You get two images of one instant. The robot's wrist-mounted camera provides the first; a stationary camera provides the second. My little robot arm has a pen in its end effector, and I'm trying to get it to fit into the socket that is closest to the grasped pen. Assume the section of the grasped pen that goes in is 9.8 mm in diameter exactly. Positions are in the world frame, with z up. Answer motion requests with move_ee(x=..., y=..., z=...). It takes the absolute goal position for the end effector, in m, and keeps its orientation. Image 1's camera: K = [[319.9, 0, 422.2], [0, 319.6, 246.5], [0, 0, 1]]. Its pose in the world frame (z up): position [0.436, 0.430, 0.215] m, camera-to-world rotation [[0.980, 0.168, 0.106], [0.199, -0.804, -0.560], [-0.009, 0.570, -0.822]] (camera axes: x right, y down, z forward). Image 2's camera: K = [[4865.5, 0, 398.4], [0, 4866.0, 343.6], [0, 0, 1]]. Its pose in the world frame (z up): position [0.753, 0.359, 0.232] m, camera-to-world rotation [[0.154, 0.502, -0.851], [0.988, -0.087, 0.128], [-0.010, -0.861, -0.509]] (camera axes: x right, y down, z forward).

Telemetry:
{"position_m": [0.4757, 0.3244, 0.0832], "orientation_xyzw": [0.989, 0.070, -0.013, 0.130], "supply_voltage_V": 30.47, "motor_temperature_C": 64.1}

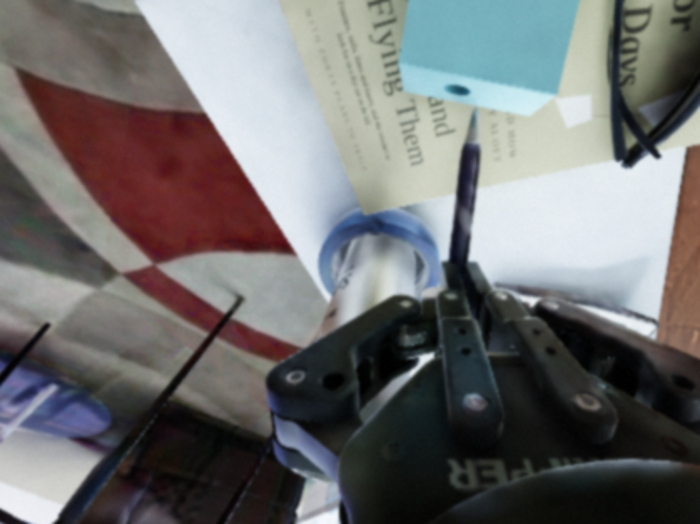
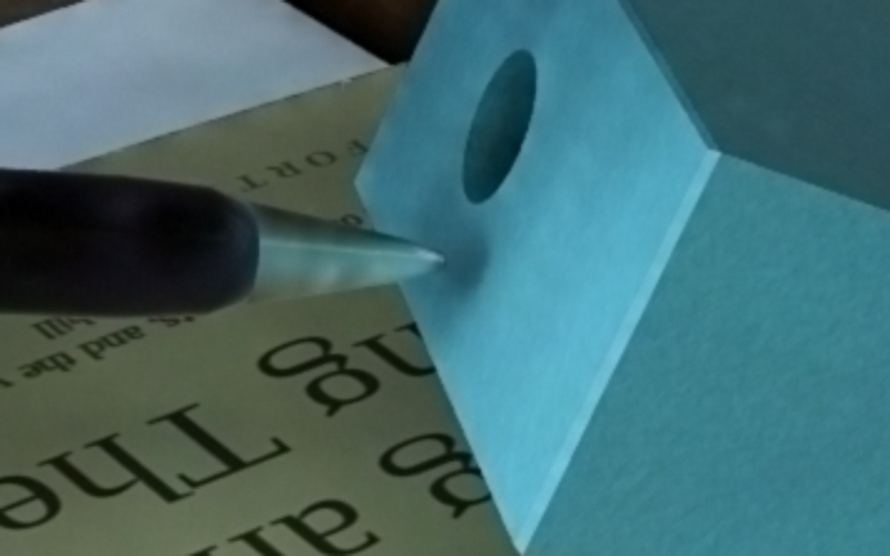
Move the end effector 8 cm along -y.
move_ee(x=0.4757, y=0.2444, z=0.0832)
